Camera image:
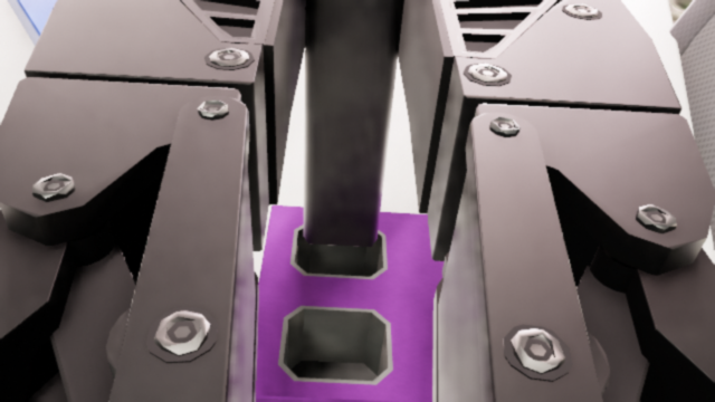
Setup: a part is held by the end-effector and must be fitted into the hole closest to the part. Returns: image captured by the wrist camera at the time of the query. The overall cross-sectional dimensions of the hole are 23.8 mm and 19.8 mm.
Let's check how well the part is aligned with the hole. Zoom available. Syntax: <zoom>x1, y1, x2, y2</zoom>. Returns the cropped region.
<zoom>240, 0, 580, 340</zoom>
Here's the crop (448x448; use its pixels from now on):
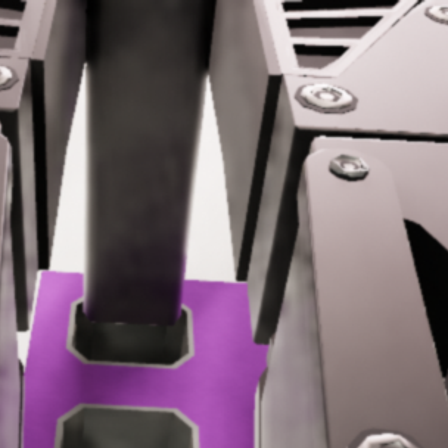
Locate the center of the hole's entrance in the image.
(131, 328)
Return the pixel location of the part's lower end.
(131, 308)
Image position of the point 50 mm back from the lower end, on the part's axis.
(145, 93)
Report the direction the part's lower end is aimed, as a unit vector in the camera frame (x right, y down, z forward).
[-0.06, 0.78, 0.63]
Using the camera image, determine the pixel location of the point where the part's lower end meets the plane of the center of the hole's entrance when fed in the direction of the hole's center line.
(131, 313)
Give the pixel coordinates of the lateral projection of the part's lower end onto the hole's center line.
(131, 323)
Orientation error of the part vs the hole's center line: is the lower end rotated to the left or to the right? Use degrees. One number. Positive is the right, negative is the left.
+1.0
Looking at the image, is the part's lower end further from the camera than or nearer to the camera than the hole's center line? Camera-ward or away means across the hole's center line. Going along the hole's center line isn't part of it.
Further
